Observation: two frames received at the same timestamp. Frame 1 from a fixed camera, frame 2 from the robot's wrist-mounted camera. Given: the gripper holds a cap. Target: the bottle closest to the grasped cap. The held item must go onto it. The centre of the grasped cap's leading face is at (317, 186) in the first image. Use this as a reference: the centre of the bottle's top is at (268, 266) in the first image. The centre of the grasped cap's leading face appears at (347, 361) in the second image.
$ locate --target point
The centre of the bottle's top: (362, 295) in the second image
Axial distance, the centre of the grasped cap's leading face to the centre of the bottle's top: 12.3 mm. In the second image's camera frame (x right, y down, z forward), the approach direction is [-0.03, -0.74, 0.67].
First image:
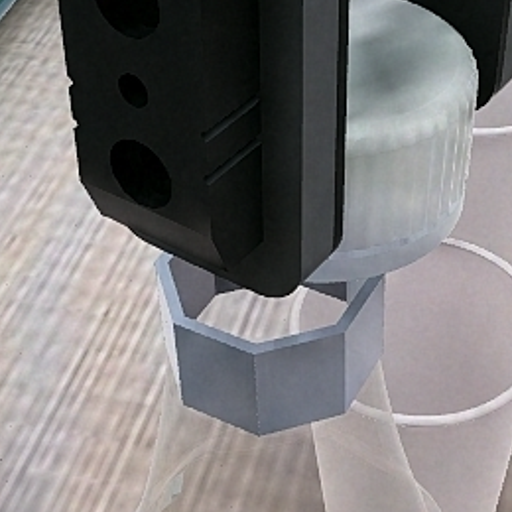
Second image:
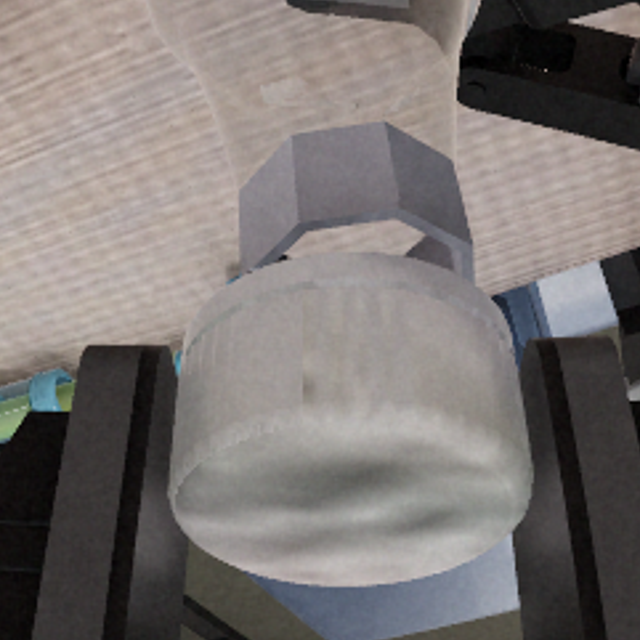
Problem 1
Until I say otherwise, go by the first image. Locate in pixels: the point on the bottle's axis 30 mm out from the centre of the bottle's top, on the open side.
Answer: (256, 46)

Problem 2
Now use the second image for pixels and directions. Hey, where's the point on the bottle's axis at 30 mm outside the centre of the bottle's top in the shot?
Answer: (394, 551)

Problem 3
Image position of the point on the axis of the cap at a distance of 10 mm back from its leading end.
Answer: (349, 452)

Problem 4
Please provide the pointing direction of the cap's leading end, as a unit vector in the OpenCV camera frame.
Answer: [0.03, -0.74, 0.67]

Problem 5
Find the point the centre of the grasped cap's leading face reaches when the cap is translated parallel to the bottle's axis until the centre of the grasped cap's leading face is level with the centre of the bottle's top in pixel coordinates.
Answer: (336, 265)

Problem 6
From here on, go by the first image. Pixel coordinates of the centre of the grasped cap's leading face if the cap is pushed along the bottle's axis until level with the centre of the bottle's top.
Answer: (319, 269)

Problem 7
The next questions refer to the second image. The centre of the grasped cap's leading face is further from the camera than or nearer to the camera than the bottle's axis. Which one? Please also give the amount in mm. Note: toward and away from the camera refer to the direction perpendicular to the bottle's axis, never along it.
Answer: 5.3 mm nearer

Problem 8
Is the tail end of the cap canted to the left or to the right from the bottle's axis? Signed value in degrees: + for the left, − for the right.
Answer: 4

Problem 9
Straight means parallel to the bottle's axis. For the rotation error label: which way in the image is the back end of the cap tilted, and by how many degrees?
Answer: Left, 4°

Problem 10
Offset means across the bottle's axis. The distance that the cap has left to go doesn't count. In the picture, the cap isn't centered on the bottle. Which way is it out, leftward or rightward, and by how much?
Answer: Leftward, 2.3 mm

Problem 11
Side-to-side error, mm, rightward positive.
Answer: -2.3 mm
